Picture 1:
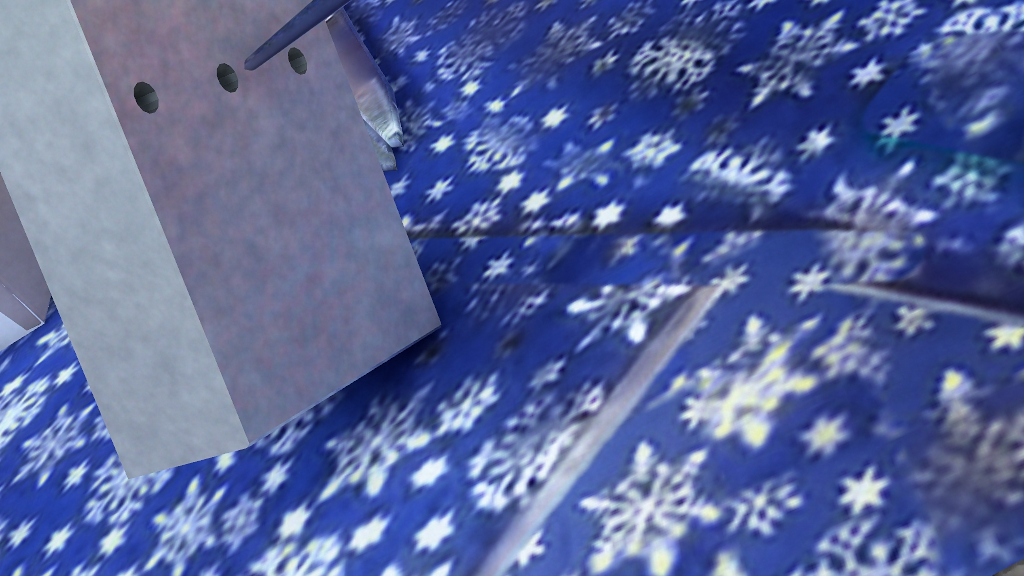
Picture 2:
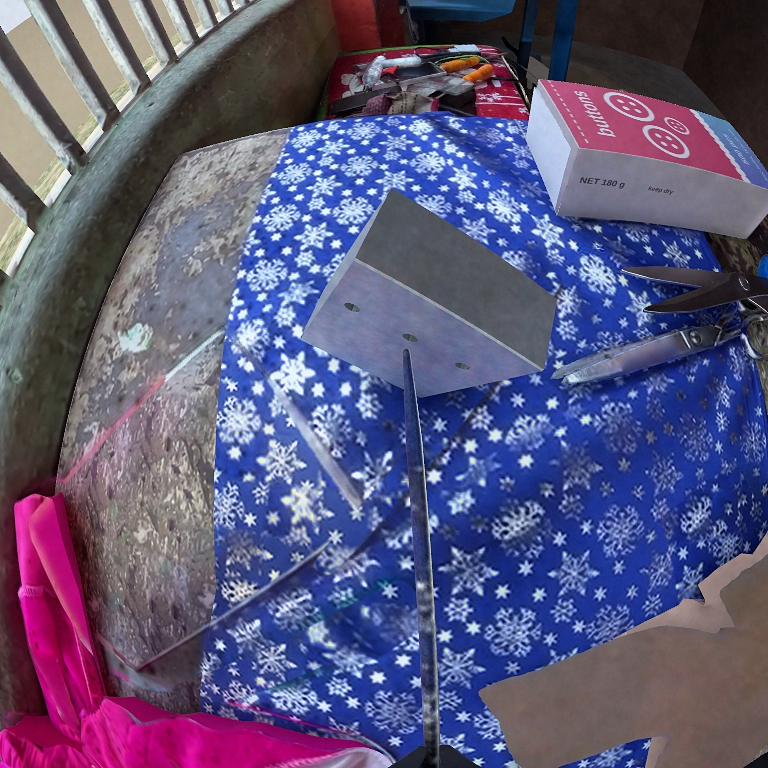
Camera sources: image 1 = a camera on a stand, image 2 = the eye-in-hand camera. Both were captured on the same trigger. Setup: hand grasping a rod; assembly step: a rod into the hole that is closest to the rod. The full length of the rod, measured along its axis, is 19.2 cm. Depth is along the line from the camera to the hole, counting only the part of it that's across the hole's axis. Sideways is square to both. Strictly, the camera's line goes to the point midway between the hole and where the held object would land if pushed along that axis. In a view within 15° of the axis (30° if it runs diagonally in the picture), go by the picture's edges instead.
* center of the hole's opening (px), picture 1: (227, 77)
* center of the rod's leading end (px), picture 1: (244, 69)
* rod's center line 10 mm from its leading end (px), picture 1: (290, 32)
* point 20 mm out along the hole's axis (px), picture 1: (319, 37)
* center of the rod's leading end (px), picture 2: (406, 348)
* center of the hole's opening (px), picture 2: (410, 337)
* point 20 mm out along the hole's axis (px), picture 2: (388, 394)
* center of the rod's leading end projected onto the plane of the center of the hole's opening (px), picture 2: (410, 337)
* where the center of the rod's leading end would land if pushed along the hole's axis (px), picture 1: (226, 76)
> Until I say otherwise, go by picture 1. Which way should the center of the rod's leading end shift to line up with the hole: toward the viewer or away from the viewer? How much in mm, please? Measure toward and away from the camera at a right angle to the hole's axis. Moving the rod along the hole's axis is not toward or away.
0.1 mm away
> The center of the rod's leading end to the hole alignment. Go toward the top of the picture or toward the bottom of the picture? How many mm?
0.2 mm down
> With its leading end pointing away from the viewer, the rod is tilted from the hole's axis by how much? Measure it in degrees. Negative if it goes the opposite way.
-20
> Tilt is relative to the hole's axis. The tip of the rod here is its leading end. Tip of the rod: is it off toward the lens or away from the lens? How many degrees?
Toward the lens, 20°
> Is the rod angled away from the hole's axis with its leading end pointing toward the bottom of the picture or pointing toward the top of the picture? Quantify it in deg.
14° down
